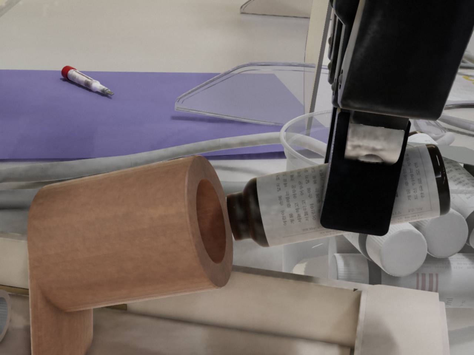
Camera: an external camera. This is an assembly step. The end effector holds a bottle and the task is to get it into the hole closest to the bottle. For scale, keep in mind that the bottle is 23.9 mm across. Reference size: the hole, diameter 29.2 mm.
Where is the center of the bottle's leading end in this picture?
(232, 217)
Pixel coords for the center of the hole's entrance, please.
(211, 220)
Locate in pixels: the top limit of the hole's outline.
(204, 178)
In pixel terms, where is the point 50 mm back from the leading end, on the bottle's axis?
(381, 189)
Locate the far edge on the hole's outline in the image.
(223, 218)
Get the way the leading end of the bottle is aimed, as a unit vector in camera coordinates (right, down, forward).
[-0.97, 0.19, 0.13]
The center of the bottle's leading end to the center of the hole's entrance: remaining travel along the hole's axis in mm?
7.6 mm
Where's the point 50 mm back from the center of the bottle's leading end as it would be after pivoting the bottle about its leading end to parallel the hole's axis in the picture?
(381, 191)
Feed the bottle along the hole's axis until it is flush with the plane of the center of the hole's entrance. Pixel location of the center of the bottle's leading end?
(210, 221)
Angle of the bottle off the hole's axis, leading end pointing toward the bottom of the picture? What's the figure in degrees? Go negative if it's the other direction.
+1
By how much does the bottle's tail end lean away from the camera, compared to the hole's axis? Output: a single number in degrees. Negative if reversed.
+8
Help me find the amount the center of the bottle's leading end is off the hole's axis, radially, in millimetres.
1.1 mm
